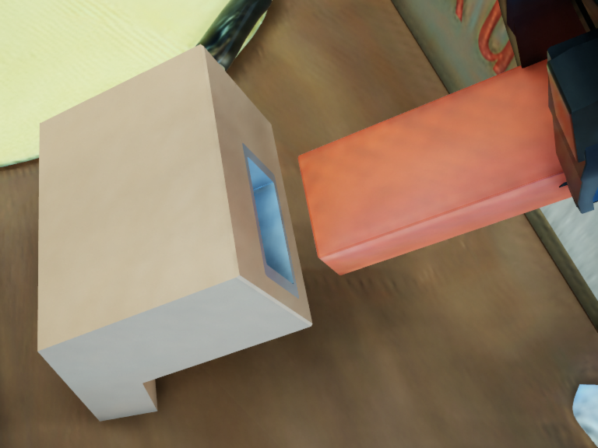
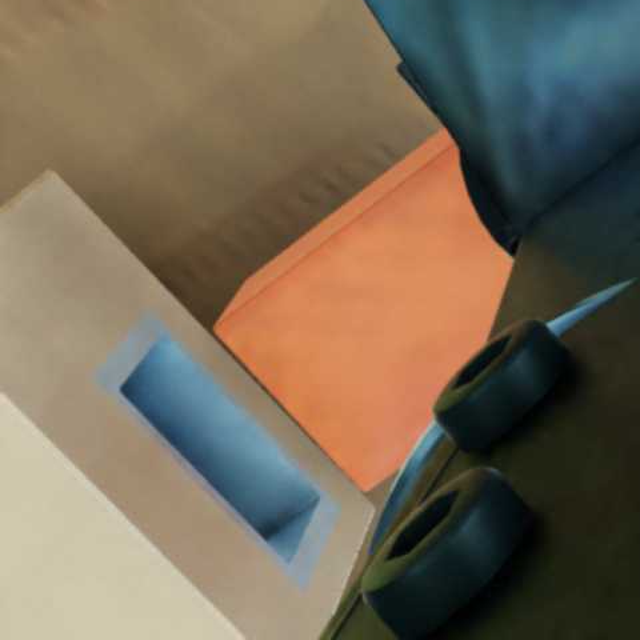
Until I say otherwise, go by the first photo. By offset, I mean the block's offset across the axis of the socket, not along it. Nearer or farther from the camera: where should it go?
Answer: nearer

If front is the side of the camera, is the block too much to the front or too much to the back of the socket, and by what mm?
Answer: Too much to the back, 3.1 mm.

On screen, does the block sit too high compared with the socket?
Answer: No
